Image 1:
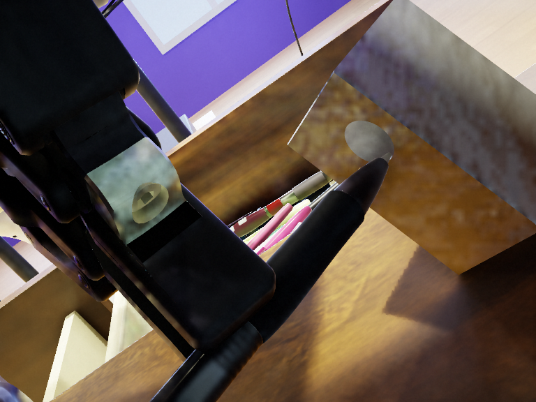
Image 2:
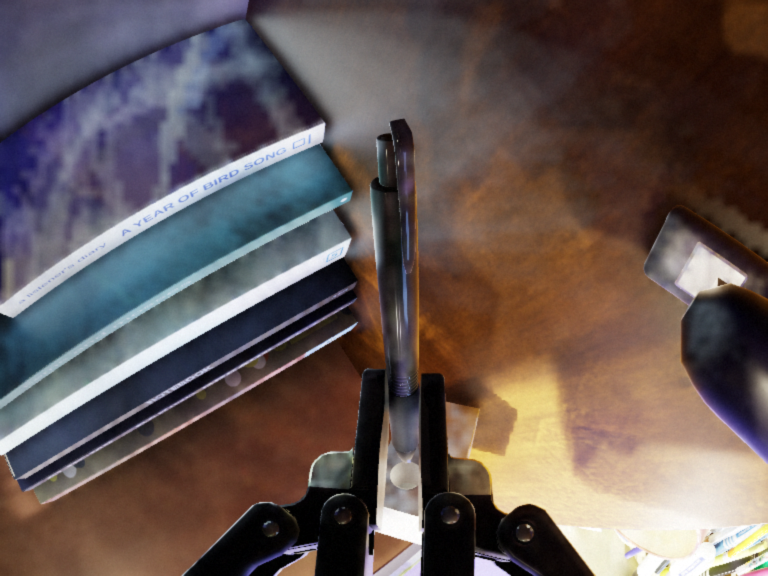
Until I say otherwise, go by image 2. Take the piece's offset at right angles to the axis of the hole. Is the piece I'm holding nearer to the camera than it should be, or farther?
It's farther than it should be.
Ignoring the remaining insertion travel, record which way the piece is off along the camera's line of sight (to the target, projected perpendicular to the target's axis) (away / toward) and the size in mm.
Away, 6.4 mm
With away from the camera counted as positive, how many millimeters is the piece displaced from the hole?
6.4 mm
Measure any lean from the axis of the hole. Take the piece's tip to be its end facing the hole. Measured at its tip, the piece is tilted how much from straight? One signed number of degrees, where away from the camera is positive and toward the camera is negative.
+5°
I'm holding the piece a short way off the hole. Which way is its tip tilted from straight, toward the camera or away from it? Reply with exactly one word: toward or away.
away
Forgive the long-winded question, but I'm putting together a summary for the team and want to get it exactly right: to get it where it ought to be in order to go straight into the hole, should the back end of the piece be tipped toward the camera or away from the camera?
Away
